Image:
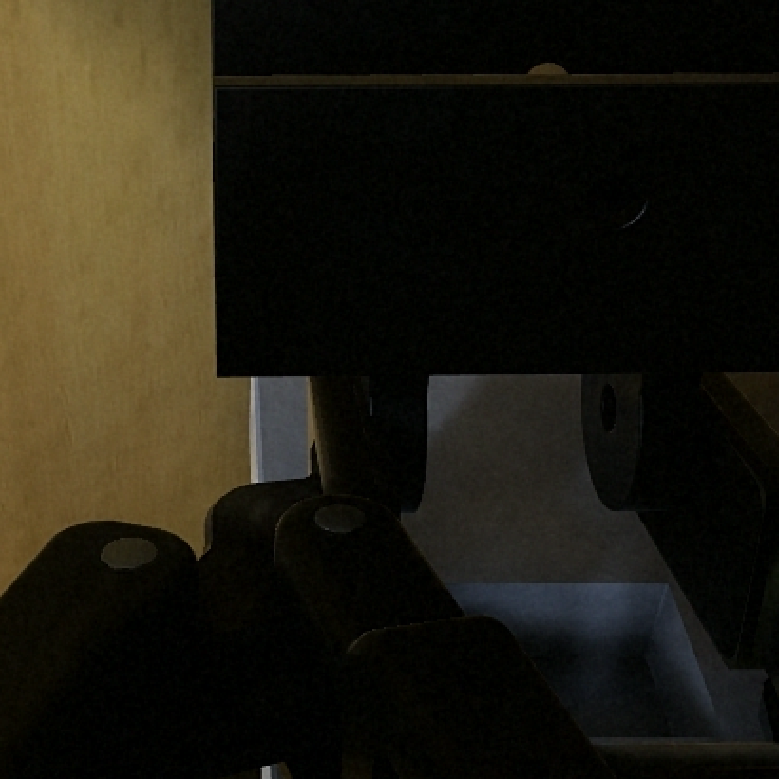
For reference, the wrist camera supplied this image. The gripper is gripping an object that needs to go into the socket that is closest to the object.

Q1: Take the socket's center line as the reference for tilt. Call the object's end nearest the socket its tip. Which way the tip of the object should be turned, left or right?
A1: It should be turned to the left.
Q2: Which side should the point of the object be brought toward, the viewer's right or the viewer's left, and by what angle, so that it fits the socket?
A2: The viewer's left, 2.5°
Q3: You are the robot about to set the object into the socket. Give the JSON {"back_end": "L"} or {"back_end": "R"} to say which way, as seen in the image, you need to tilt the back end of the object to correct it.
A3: {"back_end": "R"}
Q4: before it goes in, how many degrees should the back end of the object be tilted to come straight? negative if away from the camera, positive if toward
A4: +4.9°
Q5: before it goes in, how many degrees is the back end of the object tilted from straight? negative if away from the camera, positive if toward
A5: -4.9°
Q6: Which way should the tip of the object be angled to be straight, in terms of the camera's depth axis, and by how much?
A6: Away from the camera, 4.9°
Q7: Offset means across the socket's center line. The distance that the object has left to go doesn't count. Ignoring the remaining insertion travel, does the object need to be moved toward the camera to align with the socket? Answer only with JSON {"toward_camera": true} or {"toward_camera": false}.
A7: {"toward_camera": true}
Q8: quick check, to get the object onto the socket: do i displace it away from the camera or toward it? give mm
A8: toward the camera, 5.1 mm
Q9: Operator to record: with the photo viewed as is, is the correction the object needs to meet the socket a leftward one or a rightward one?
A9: Rightward
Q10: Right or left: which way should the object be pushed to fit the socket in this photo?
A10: It should be pushed to the right.
